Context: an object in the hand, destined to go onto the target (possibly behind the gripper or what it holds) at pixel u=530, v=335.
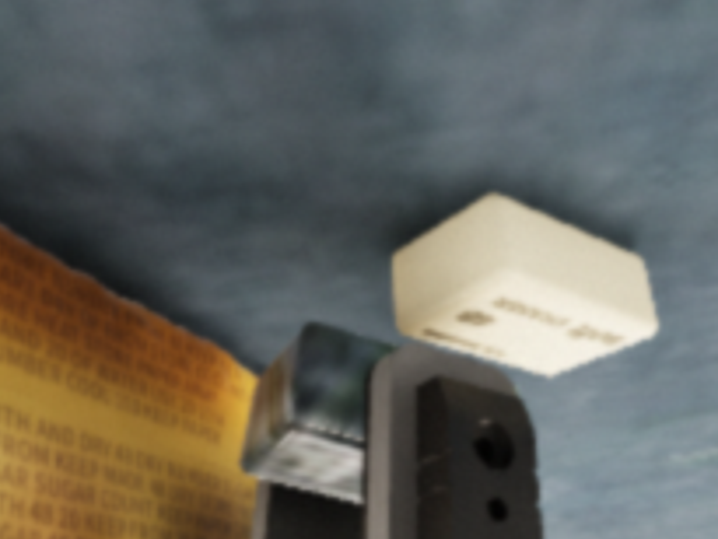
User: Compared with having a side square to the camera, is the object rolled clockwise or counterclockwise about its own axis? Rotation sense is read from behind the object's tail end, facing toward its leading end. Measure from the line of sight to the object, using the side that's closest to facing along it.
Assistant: Clockwise

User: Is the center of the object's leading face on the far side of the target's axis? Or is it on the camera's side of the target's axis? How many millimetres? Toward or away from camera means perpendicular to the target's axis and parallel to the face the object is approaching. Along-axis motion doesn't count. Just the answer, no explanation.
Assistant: 7.5 mm to the camera's side

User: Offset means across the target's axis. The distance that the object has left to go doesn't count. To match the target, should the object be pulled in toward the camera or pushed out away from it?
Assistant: Pushed out

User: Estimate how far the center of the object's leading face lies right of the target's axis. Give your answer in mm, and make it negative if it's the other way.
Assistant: -24.9

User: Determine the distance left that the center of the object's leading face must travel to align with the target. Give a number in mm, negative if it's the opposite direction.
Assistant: -24.9

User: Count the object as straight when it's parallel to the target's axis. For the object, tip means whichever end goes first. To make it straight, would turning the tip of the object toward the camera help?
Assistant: Yes

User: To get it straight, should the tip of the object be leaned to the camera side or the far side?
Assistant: Lean it 6° to the camera side.

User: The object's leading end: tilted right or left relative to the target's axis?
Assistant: Right

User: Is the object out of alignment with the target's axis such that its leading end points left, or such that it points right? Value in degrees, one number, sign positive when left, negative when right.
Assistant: -8

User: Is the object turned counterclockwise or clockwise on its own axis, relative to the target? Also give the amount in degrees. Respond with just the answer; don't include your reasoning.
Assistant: 15 degrees counterclockwise

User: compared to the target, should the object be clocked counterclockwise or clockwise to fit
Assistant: clockwise

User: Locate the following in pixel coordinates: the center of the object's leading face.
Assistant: (382, 379)

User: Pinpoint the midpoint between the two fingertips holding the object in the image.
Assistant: (379, 442)

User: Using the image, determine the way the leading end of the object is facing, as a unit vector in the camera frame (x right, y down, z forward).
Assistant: [0.11, -0.83, 0.55]

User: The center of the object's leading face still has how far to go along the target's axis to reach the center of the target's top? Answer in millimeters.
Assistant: 8.3 mm

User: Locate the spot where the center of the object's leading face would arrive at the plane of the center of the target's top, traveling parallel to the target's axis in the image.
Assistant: (380, 331)

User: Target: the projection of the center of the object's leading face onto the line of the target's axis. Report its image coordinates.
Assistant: (537, 382)

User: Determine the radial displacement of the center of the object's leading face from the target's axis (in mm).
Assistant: 26.0
